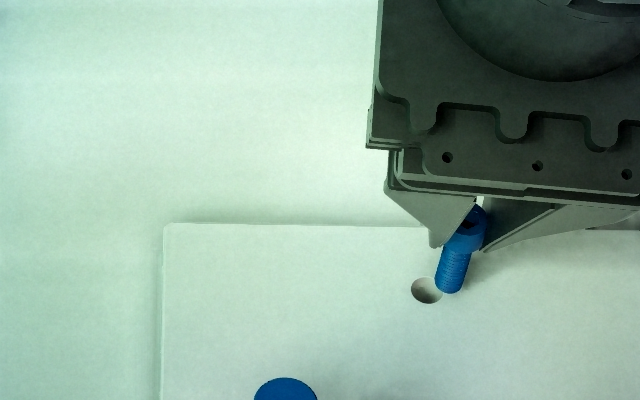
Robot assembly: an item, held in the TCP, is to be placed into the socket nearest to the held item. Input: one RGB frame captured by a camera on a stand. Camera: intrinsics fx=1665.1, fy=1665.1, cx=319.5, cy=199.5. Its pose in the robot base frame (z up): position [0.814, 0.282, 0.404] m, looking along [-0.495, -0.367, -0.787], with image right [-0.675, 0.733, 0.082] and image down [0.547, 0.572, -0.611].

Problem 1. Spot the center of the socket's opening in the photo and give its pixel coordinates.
[427, 289]
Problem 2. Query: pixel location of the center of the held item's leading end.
[448, 282]
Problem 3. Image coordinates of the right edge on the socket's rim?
[442, 293]
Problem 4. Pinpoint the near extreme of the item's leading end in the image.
[445, 293]
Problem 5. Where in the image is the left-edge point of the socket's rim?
[411, 286]
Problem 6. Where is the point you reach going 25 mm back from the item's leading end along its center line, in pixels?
[463, 225]
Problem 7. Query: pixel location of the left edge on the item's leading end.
[433, 278]
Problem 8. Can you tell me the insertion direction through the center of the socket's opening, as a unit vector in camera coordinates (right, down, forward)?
[-0.08, 0.61, 0.79]
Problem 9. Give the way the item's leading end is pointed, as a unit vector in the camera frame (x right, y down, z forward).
[-0.11, 0.66, 0.74]
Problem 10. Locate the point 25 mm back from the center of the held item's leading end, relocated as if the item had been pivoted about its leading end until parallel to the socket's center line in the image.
[461, 229]
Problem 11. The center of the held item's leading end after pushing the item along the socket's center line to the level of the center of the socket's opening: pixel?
[447, 285]
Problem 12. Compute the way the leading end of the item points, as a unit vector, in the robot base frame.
[0.06, 0.02, -1.00]
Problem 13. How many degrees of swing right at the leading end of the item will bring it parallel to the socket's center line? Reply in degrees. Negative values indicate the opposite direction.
1
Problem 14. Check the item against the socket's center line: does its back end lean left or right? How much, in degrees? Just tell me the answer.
Right, 1 deg
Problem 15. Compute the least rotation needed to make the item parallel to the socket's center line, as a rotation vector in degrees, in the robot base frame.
[-1, 4, 0]
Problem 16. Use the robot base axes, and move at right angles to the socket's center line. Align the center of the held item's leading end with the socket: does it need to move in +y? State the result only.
No
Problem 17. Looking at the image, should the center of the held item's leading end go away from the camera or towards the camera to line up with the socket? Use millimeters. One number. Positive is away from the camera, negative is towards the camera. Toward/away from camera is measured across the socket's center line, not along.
-3.3
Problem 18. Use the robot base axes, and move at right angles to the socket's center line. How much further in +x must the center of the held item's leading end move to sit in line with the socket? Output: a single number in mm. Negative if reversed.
5.4
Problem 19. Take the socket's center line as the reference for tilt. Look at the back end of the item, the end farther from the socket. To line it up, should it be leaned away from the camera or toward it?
Toward it
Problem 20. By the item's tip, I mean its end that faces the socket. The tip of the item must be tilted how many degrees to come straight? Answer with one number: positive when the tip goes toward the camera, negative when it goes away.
-4°
